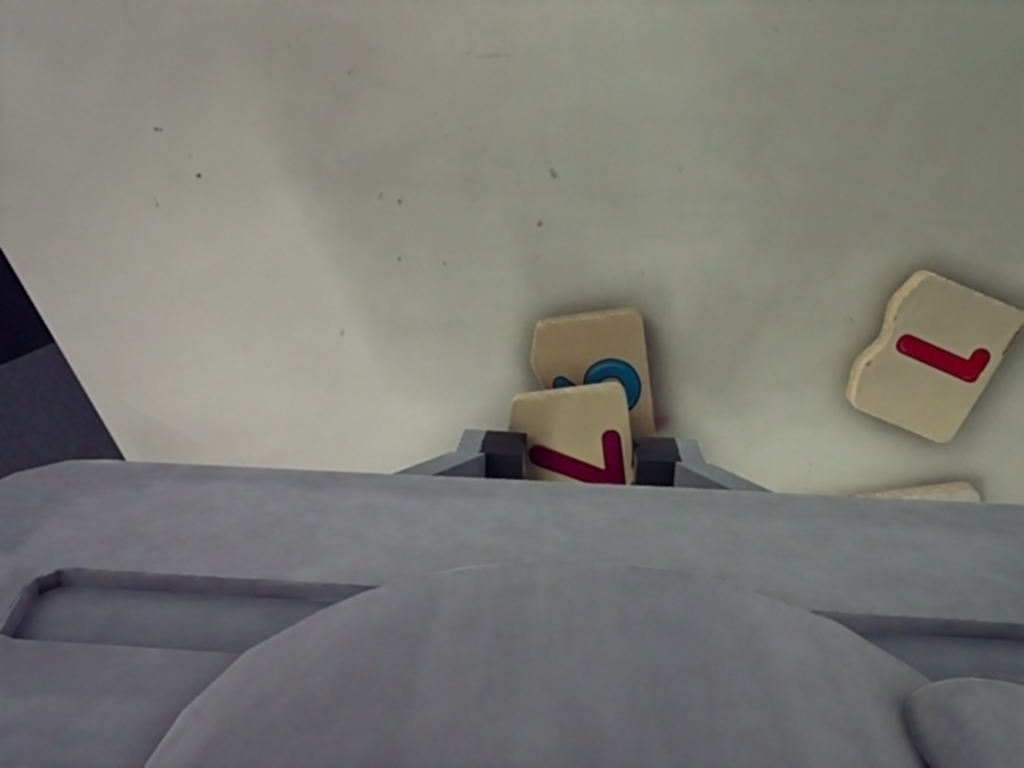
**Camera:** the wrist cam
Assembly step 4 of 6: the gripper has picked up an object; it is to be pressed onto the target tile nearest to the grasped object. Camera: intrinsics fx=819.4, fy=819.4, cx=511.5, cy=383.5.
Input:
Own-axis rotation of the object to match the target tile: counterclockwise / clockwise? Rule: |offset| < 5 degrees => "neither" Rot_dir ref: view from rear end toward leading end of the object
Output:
neither
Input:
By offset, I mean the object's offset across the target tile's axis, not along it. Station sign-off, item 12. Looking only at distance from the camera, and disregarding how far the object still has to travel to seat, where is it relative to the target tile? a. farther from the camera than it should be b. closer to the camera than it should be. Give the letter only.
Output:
a
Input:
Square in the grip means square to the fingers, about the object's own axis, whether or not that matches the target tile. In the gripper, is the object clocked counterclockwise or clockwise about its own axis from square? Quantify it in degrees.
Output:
Counterclockwise, 10 degrees
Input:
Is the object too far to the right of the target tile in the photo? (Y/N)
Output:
N
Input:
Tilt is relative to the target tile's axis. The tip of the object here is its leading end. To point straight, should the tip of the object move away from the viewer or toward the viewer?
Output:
toward
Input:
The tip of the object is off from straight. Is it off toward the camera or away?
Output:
away
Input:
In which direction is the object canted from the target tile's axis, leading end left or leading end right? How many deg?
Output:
Left, 1 degree
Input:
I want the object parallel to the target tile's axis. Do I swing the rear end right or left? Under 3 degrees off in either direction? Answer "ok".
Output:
ok
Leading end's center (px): [573, 460]
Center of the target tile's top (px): [592, 387]
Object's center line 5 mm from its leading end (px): [572, 467]
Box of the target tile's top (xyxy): [525, 309, 658, 460]
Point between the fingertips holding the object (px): [578, 461]
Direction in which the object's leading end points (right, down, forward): [0.08, -0.20, 0.98]
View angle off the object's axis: 17 degrees
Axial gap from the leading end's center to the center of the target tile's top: 14.9 mm
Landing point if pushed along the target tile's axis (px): [574, 437]
